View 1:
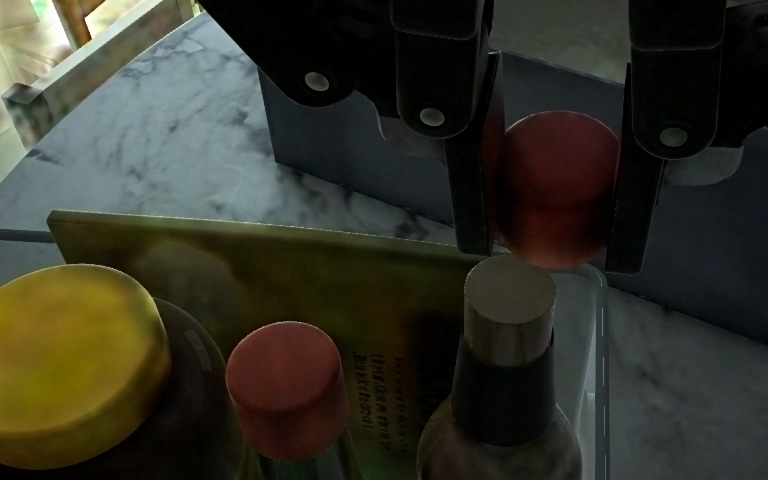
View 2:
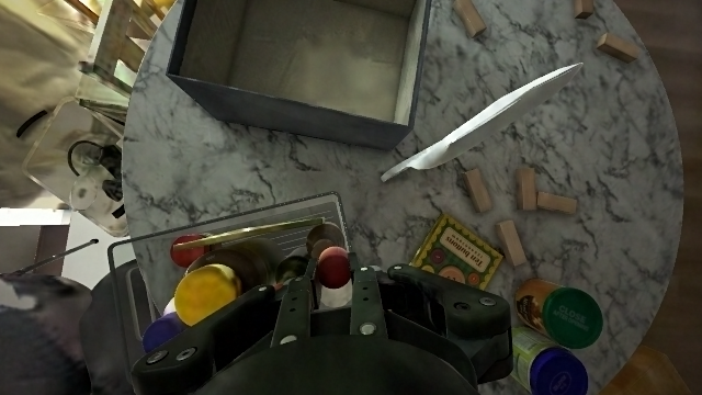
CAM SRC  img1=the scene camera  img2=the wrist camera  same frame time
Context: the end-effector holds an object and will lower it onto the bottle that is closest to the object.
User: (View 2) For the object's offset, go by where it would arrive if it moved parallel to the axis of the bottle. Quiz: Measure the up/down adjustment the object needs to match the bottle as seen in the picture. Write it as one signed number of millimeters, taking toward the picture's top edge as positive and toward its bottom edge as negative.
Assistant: +2 mm
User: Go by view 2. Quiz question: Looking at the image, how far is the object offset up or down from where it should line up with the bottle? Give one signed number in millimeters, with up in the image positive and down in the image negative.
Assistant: -2 mm
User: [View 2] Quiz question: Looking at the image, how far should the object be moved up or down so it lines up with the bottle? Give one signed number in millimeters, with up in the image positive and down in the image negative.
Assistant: +2 mm
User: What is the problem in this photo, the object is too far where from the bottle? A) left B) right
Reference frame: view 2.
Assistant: B
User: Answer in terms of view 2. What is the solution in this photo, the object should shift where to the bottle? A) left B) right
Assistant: A
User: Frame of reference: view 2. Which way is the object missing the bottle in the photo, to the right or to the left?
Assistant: It's missing it to the right.
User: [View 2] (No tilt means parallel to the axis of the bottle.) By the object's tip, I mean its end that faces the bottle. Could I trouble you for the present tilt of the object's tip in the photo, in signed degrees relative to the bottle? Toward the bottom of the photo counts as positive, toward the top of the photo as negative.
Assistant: -8.8°
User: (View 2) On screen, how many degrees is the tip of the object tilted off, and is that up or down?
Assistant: 8.8°, up
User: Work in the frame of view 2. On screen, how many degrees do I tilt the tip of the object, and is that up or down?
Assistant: 8.8°, down
